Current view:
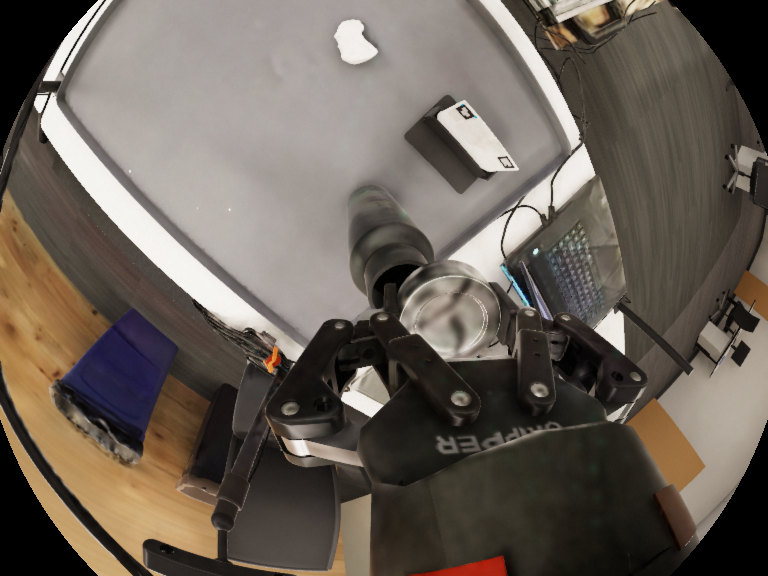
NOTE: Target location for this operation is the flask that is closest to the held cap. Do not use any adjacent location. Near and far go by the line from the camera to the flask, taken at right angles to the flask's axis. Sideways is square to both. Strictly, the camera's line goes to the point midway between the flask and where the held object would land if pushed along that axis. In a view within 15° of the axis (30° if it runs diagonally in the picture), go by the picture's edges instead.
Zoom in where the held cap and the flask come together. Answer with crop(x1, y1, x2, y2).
crop(300, 180, 520, 400)
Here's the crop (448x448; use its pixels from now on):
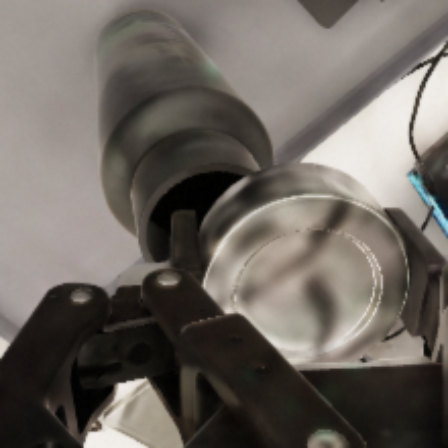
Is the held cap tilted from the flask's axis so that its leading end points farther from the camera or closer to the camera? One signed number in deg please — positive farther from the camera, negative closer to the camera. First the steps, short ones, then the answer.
Leading end at (293, 254)
20 mm back along its center line: (306, 292)
If it were straight, that would be at (316, 296)
The difference has a component of 7.3 px closer to the camera
At about 2.81 px/mm, that's 7.3 / 2.81 = 2.6 mm
Its back end leans asin(2.6 / 20) = 7° that way, so its leading end points farther from the camera
Final answer: 7
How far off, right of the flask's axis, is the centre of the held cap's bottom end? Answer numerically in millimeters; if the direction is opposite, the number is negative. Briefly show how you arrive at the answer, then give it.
Leading end at (293, 254), flask at (212, 231)
Gap along the axis ≈ 28.9 mm
Pushed straight on, it lands at (265, 207)
Its miss has a component of 58.0 px right
Scale that way ≈ 3.02 px/mm
Offset = 58.0 / 3.02 = 19.2 mm
Final answer: 19.2
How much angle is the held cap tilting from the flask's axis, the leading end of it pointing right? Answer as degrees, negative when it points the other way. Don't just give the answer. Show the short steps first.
Leading end at (293, 254)
20 mm back along its center line: (306, 292)
If it were straight, that would be at (316, 296)
The difference has a component of 8.1 px left
At about 3.84 px/mm, that's 8.1 / 3.84 = 2.1 mm
Its back end leans asin(2.1 / 20) = 6° that way, so its leading end points right
Final answer: 6
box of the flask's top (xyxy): [137, 162, 283, 291]
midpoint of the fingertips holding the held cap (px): (286, 231)
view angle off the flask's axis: 33°
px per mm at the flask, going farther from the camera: 2.5
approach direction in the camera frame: [-0.14, -0.49, 0.86]
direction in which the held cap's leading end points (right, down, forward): [0.01, -0.43, 0.90]
